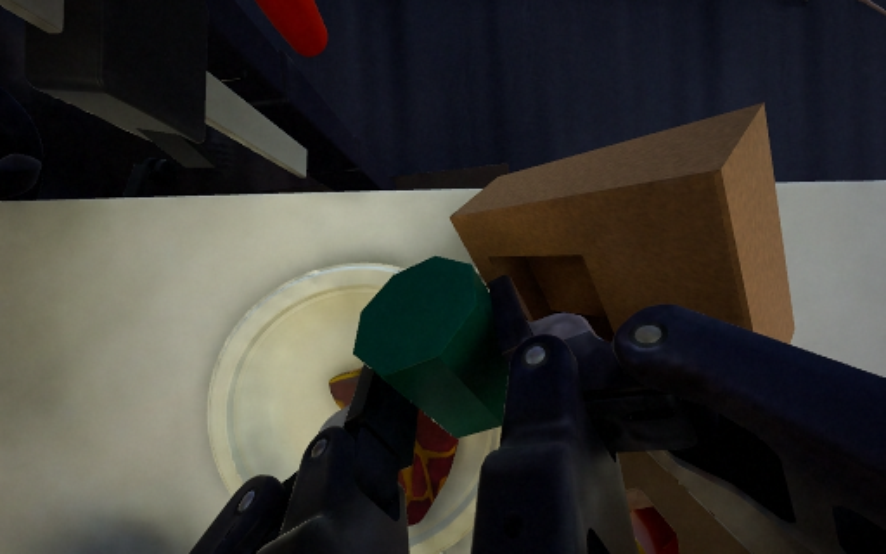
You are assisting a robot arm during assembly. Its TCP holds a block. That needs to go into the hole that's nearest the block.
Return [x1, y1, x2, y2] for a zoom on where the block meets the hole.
[280, 40, 700, 460]
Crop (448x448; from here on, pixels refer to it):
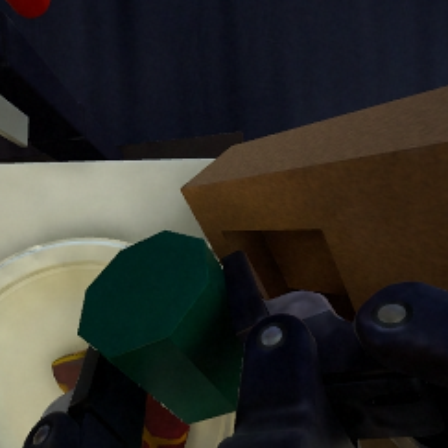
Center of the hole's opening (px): (288, 281)
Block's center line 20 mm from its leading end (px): (174, 330)
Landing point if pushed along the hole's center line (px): (250, 238)
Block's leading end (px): (213, 277)

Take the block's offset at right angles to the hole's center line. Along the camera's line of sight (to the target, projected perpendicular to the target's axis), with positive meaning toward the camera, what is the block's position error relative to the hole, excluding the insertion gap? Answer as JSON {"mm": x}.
{"mm": 4.6}

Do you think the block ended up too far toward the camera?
Yes

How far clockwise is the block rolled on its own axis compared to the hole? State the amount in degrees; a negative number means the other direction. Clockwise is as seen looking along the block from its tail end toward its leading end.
11

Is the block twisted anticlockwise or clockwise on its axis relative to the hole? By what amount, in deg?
11 degrees clockwise

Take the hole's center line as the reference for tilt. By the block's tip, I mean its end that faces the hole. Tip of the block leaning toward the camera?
Yes

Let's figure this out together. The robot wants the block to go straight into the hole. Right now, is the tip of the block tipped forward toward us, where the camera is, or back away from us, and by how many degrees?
Forward toward us, 9 degrees.
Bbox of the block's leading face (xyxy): [161, 228, 260, 323]
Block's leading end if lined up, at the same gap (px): (254, 323)

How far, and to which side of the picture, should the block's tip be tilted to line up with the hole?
6° to the right

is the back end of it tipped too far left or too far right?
right
